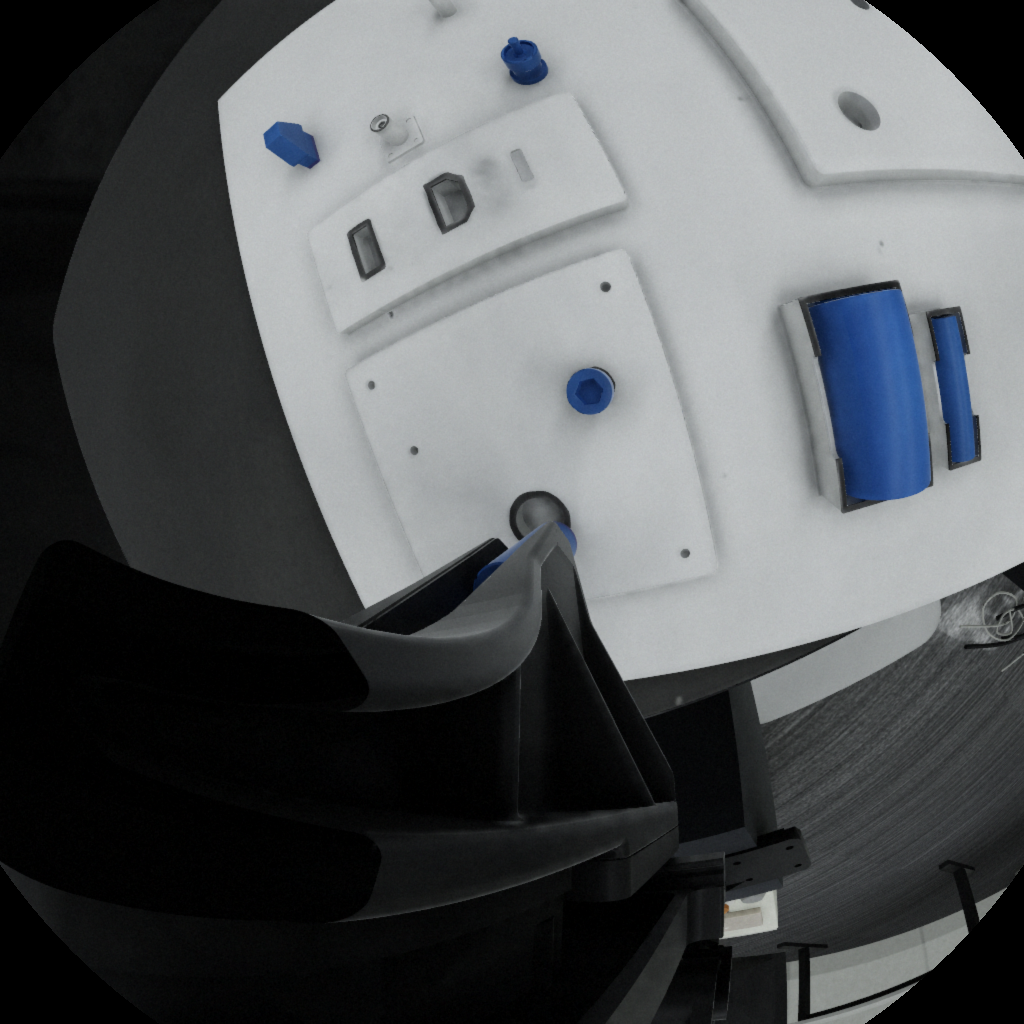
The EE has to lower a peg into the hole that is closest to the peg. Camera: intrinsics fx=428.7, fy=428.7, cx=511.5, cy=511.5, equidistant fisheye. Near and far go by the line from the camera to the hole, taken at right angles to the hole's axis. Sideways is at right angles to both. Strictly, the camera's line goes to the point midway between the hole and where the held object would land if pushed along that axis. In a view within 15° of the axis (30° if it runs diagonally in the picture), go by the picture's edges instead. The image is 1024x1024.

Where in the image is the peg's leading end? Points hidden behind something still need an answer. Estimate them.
(554, 543)
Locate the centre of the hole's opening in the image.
(539, 521)
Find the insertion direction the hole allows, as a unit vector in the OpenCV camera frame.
[0.29, -0.32, 0.90]
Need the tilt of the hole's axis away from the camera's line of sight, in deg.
24
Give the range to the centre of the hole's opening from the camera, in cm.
14.8 cm
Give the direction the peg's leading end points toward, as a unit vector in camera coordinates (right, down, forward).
[0.35, -0.17, 0.92]
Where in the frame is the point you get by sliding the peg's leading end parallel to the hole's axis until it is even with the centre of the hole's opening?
(556, 540)
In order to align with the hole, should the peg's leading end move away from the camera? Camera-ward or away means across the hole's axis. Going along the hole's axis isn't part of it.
no
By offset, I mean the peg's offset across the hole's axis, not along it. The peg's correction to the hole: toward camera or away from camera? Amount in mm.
Toward camera, 3.1 mm.
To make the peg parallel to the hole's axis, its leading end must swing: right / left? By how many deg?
7 degrees left
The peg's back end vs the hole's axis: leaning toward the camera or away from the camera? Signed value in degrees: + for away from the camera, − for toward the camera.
-6
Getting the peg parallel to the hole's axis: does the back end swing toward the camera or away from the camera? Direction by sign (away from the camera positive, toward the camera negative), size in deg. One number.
6
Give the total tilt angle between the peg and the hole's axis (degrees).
9
